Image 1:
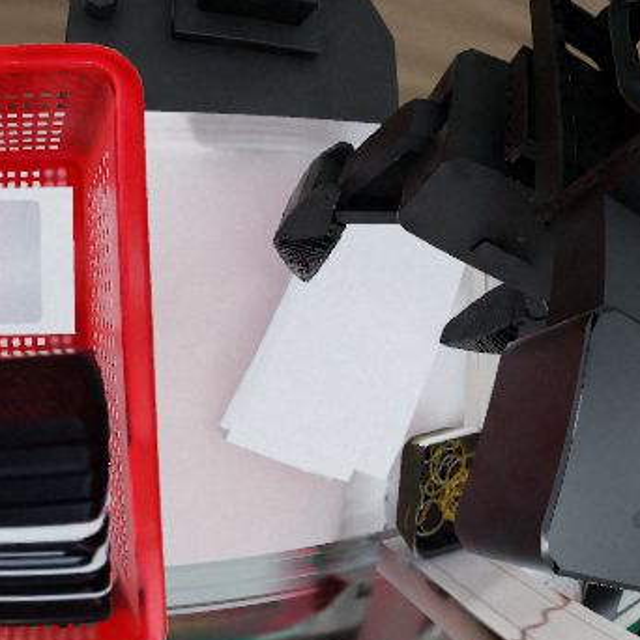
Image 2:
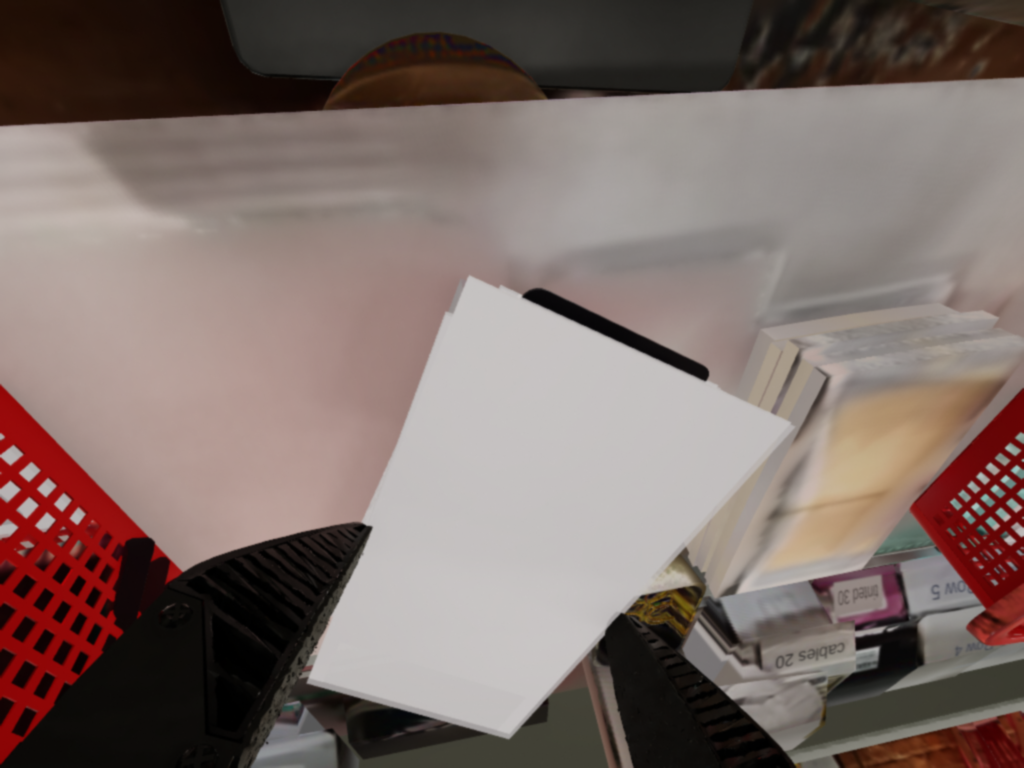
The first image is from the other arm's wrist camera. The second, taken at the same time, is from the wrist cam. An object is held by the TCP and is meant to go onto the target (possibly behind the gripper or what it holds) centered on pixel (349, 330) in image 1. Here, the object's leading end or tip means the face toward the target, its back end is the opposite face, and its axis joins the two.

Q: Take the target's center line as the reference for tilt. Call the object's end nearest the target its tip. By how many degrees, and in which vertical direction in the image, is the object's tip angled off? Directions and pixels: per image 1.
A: 8° down

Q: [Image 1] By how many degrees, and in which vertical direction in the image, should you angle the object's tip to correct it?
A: 8° up

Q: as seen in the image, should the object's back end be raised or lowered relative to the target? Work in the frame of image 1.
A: it should be lowered.

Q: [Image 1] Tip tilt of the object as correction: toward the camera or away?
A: As correction, the tip should be tilted 12° toward the camera.

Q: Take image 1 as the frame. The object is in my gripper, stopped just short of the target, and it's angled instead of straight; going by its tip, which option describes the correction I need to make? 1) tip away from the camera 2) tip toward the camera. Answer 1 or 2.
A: 2

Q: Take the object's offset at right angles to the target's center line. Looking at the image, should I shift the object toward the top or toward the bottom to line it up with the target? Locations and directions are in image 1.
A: Shift it toward the bottom of the image.

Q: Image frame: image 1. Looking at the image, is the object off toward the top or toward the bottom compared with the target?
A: It's off toward the top of the image.
